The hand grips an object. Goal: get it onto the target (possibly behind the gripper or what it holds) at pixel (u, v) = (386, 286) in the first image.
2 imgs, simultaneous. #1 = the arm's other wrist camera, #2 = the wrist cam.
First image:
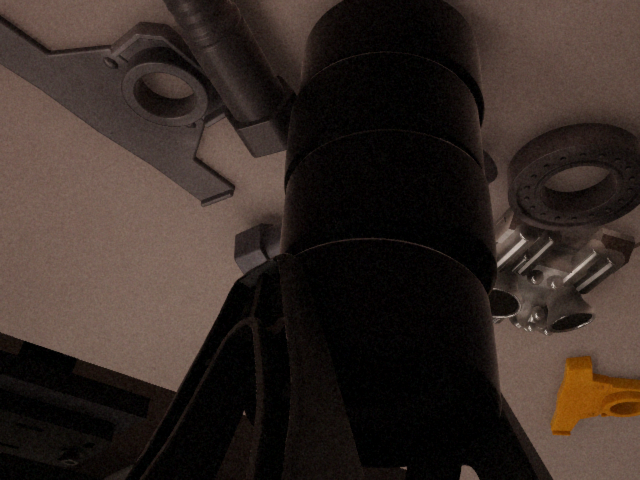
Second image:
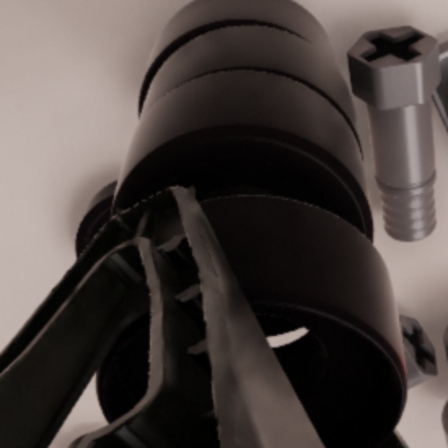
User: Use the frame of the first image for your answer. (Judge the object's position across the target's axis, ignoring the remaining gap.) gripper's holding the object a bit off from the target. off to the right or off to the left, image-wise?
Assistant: to the left

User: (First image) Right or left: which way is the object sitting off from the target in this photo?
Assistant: left

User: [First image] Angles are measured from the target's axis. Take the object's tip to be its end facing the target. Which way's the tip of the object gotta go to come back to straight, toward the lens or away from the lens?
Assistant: Toward

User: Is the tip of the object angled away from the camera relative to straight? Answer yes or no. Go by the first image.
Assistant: yes

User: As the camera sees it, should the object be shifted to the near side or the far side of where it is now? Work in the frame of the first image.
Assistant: the far side

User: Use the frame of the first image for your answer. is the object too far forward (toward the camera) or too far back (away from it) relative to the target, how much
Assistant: too far forward, 4.3 mm

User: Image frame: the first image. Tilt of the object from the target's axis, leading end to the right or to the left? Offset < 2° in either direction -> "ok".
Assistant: ok
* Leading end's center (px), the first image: [371, 307]
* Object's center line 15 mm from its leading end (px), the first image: [370, 375]
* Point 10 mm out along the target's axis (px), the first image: [386, 329]
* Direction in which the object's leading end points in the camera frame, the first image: [0.06, -0.76, 0.64]
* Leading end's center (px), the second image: [253, 296]
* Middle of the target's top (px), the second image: [241, 247]
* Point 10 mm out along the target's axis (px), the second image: [239, 283]
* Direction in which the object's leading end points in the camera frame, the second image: [-0.02, -0.45, 0.89]
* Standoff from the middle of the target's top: 7.4 mm
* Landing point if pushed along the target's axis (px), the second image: [254, 269]
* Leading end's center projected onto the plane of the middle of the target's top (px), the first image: [372, 275]

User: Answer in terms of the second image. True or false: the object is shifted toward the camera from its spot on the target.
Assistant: False

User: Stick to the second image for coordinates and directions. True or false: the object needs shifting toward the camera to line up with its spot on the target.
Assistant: True
